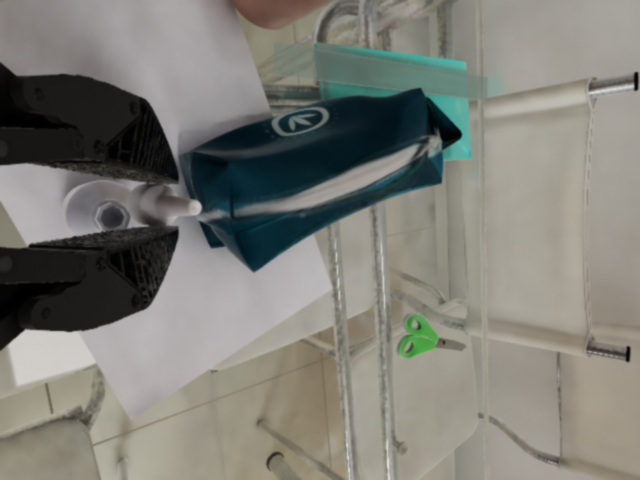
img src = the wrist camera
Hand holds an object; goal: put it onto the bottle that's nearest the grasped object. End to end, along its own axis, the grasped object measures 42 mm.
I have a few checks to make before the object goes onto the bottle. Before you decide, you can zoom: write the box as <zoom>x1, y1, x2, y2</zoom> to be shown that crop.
<zoom>70, 160, 210, 300</zoom>
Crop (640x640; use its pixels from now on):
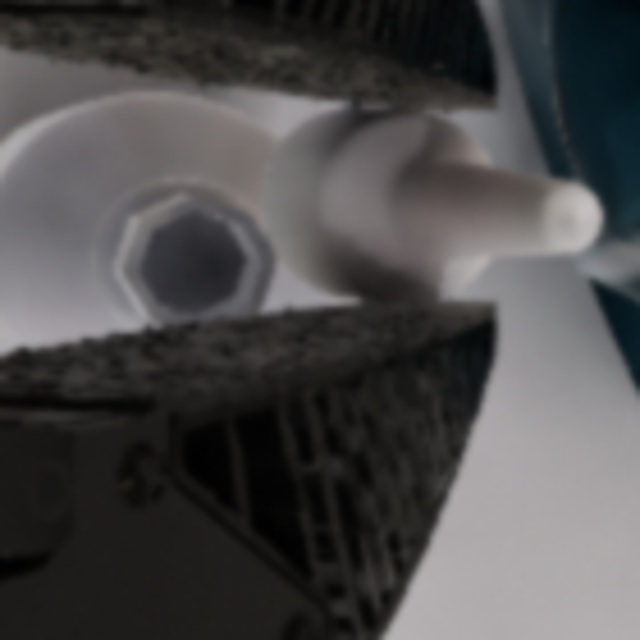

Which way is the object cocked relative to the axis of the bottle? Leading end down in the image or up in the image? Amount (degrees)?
0.7° up

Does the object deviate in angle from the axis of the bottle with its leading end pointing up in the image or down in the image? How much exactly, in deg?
0.7° up

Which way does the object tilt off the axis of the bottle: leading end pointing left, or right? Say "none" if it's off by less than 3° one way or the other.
left

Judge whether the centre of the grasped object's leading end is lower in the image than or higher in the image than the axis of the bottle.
higher

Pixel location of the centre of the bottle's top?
(201, 267)

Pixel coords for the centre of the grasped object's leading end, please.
(352, 203)

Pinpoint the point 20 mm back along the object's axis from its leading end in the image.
(449, 209)

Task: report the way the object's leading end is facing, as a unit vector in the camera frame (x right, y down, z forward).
[-0.74, -0.09, 0.66]

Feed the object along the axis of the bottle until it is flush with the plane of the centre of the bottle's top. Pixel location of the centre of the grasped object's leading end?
(325, 200)

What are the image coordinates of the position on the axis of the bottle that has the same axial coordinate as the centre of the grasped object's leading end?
(220, 275)

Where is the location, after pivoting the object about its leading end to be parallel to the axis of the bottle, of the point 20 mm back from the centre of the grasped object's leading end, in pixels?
(393, 208)
